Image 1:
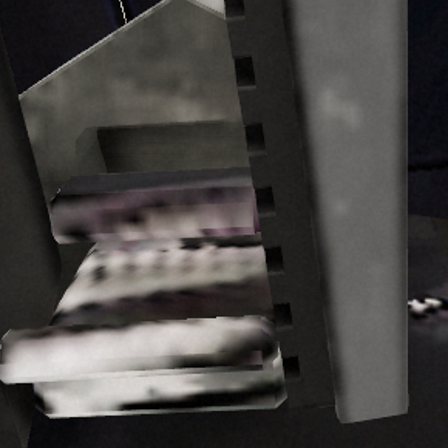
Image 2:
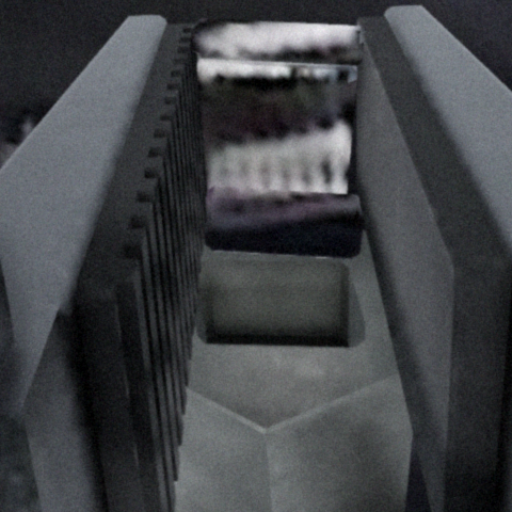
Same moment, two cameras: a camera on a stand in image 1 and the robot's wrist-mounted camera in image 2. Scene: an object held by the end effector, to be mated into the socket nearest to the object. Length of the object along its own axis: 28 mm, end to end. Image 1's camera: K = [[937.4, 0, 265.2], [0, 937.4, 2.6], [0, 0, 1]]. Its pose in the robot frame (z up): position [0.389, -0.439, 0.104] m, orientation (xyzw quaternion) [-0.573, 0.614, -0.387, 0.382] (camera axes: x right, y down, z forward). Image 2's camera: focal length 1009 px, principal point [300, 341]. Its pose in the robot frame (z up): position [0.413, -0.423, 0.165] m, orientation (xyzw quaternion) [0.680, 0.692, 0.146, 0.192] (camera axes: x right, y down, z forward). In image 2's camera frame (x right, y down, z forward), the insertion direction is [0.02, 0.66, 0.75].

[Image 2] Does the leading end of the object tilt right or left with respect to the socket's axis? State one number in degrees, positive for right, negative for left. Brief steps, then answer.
Leading end at [278, 232]
20 mm back along its center line: [282, 88]
If it were straight, that would be at [271, 92]
The difference has a component of 11.9 px right
At about 9.39 px/mm, that's 11.9 / 9.39 = 1.3 mm
Its tail end leans asin(1.3 / 20) = 4° that way, so its leading end points left
Answer: -4

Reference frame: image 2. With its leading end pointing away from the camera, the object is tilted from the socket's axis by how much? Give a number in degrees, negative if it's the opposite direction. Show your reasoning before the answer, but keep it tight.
If it were straight, the object would be seen about 48° from end-on
It's seen about 50° from end-on
Its tail end leans 50 - 48 = 2° farther from the camera, so its leading end points closer to the camera
Answer: -2

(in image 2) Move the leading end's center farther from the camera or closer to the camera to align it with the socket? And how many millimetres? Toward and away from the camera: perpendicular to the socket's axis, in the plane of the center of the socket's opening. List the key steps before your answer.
Image 2: leading end at [278, 232], socket at [277, 301]
Image 1: leading end at [177, 229], socket at [190, 194]
Let g be the gap along the axis, d the offset away from image 2's camera, and s the offset to the right in image 2
s ≈ 0.6 mm
In image 2 it looks 8.4 mm out along the axis: 0.69 g + 0.72 d = 8.4
In image 1 it looks 3.2 mm out along the axis: 0.26 g + 0.92 d + 0.3 s = 3.2
Solving: g = 12.4 mm, d = -0.2 mm
Answer: farther, 0.2 mm

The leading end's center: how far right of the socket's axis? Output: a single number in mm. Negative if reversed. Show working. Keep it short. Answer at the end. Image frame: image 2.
Leading end at [278, 232], socket at [277, 301]
Gap along the axis ≈ 12.3 mm
Pushed straight in, it lands at [282, 302]
Its miss has a component of 4.8 px right
Scale that way ≈ 7.68 px/mm
Offset = 4.8 / 7.68 = 0.6 mm
Answer: 0.6
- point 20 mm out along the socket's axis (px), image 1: [180, 257]
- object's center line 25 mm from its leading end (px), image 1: [134, 362]
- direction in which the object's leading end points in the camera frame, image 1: [0.02, -0.10, 0.99]
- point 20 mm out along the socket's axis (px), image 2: [270, 181]
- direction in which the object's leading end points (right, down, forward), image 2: [-0.04, 0.69, 0.72]
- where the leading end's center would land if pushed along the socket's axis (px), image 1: [183, 193]
